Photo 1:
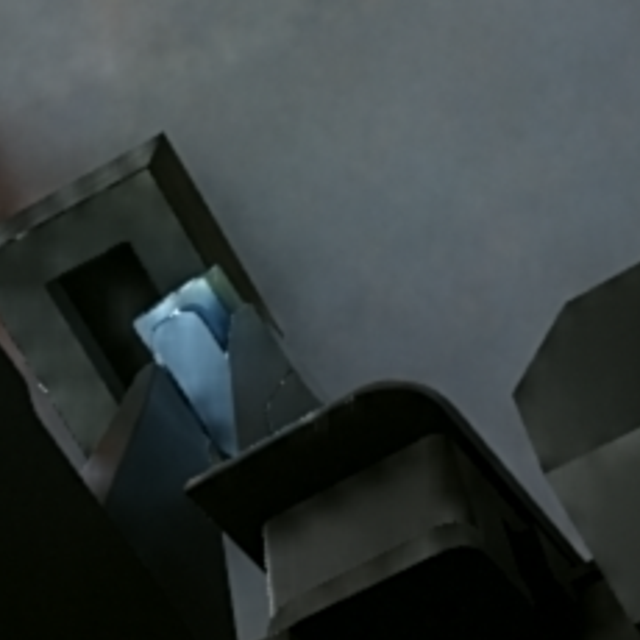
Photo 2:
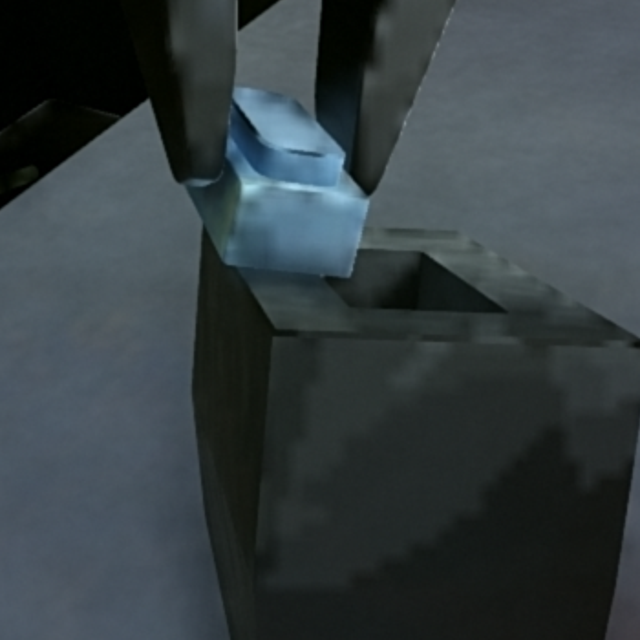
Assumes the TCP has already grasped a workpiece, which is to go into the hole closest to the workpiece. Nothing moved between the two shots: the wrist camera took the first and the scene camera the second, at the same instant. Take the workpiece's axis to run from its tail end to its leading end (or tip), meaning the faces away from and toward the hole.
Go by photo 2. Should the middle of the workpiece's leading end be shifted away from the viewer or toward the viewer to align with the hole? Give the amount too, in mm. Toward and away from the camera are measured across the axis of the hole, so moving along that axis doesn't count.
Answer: Toward, 6.9 mm
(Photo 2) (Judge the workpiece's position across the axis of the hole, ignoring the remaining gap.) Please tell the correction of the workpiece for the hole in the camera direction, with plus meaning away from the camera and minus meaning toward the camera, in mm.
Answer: -6.9 mm
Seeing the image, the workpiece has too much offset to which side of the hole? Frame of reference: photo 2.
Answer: The left
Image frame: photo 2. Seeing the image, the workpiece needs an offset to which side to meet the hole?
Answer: The right
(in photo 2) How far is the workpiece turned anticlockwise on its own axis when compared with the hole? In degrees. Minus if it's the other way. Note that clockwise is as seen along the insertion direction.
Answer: 6.1
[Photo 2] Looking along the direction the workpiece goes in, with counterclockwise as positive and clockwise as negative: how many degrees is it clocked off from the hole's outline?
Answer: 6.1°
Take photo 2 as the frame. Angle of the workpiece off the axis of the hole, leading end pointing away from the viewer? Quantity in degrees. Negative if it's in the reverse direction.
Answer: 9.2
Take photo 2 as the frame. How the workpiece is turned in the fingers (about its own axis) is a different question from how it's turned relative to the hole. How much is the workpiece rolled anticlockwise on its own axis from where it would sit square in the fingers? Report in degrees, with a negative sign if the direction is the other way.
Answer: 0.1
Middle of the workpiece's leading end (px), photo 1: (231, 360)
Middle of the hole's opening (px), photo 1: (131, 338)
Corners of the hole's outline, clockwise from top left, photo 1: (42, 284), (127, 239), (219, 393), (135, 433)
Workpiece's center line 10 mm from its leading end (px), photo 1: (217, 376)
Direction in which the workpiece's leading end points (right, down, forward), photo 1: [0.35, -0.15, 0.92]
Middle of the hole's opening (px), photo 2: (390, 276)
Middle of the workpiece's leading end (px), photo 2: (257, 221)
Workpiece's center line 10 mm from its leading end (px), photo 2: (274, 149)
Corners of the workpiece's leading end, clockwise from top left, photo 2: (177, 172), (285, 186), (351, 278), (223, 264)
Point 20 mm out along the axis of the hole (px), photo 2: (406, 114)
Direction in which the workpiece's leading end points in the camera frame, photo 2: [-0.20, 0.91, 0.37]
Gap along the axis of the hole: 4.2 mm
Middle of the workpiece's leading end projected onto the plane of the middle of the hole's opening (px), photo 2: (255, 253)
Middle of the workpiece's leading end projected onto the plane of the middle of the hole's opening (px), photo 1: (232, 351)
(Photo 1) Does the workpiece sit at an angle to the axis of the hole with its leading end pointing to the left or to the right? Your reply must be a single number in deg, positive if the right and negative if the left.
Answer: 12.0
